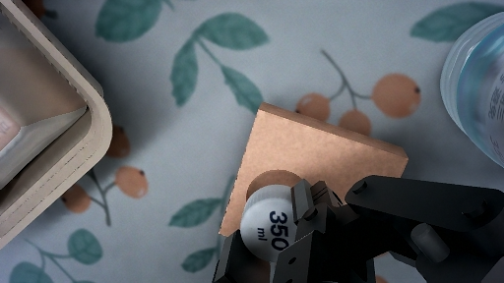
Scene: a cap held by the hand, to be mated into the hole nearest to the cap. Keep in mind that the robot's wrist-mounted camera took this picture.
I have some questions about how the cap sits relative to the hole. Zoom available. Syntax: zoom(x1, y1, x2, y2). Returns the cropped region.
zoom(220, 140, 360, 280)
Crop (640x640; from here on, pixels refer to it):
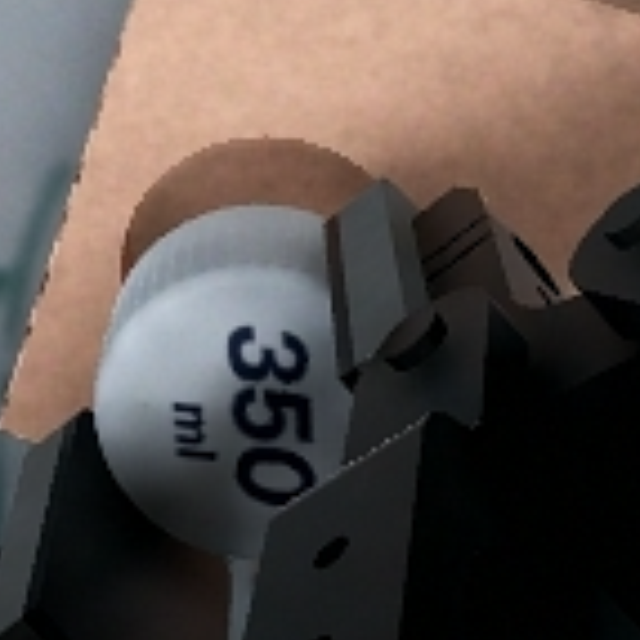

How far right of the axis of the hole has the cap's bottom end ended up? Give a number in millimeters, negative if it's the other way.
0.7

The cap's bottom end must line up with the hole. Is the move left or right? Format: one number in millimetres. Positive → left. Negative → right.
0.7

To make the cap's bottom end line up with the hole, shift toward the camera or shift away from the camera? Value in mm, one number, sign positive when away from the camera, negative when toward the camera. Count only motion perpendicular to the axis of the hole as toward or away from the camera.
4.2

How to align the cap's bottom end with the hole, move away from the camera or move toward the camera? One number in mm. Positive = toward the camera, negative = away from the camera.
-4.2

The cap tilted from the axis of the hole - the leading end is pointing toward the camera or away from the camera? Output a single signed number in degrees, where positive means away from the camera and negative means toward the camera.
1
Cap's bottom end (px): [264, 347]
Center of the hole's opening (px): [269, 277]
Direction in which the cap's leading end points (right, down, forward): [0.10, -0.30, 0.95]
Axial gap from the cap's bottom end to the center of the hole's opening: 24.3 mm
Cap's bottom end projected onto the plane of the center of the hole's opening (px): [281, 242]
